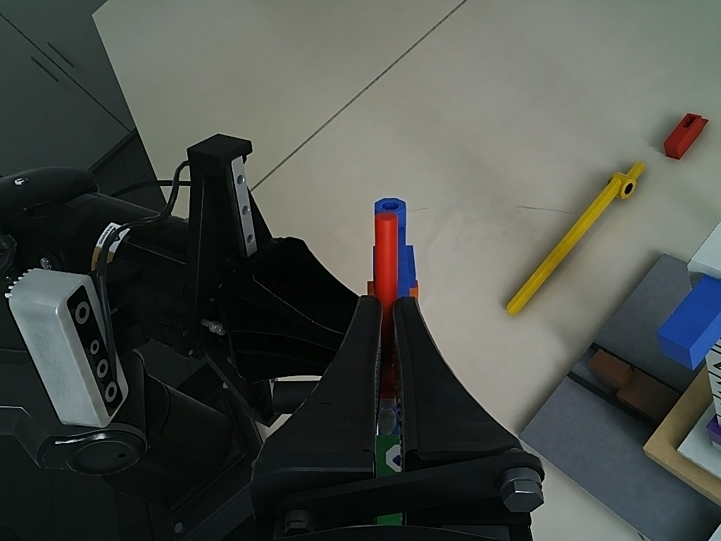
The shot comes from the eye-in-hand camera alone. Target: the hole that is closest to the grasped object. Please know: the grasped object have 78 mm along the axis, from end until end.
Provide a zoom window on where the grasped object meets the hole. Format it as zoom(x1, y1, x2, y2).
zoom(320, 330, 470, 480)
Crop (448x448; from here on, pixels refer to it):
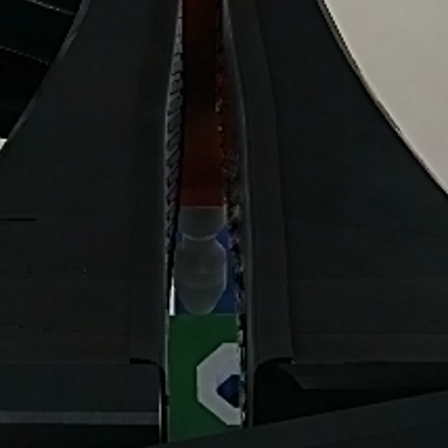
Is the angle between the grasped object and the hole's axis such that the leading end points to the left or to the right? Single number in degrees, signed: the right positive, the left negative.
0
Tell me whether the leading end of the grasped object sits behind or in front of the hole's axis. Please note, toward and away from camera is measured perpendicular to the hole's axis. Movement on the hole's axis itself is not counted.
Behind
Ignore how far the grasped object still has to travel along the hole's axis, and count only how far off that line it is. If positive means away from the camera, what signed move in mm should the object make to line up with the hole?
-1.2 mm
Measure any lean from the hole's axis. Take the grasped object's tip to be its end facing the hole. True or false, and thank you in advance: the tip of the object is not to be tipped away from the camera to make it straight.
False
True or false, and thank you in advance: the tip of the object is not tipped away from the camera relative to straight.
True
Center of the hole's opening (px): (244, 383)
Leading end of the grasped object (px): (199, 306)
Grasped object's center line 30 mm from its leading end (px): (199, 88)
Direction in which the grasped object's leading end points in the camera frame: [0.02, 0.89, 0.46]
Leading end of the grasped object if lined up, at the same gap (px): (246, 316)
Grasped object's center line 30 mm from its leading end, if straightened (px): (199, 119)
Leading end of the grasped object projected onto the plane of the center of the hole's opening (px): (199, 373)
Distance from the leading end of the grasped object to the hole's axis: 5.4 mm
